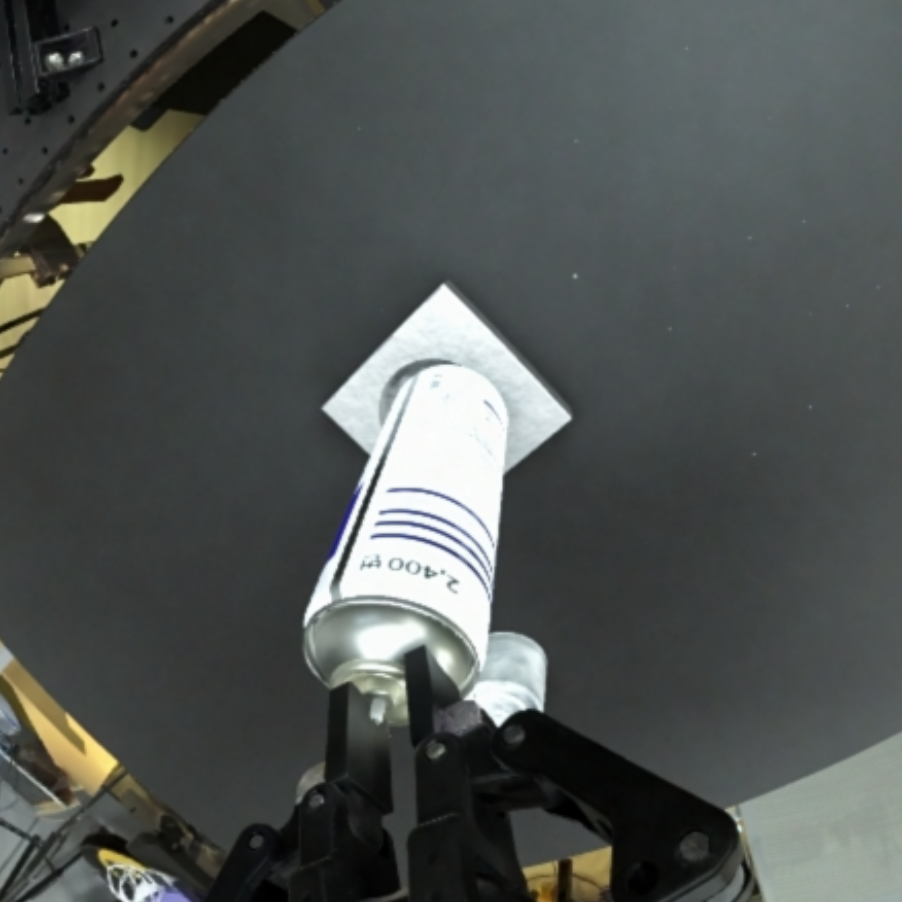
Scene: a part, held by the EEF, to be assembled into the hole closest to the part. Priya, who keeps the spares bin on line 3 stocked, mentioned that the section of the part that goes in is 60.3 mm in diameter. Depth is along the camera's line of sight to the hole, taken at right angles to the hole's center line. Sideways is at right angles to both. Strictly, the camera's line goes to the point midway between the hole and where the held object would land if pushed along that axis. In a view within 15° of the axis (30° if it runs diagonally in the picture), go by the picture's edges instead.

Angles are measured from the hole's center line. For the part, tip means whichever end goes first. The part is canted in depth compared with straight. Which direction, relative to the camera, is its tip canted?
Toward the camera

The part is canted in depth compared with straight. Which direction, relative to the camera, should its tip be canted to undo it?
Away from the camera

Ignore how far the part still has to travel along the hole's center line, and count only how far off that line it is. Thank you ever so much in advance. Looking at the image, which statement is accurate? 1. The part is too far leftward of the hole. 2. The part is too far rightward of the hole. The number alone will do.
2

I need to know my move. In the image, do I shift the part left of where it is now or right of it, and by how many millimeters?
Left of it, 8 mm

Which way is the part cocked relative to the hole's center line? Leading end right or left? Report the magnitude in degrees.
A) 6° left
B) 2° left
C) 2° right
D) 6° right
A

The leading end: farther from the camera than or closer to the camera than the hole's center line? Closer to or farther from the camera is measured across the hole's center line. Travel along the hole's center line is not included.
closer

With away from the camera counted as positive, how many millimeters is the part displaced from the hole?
-9 mm
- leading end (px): [450, 414]
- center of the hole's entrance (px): [434, 414]
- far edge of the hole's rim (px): [411, 461]
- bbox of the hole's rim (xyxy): [378, 358, 492, 467]
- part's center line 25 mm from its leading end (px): [444, 437]
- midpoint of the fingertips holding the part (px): [393, 686]
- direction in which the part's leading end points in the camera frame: [0.13, -0.59, 0.80]
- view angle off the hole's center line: 22°

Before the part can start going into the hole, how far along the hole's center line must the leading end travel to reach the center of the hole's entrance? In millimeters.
Can't tell exactly from this far: roughly 0 to 17 mm. A closer look would settle it.
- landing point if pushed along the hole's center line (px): [453, 407]
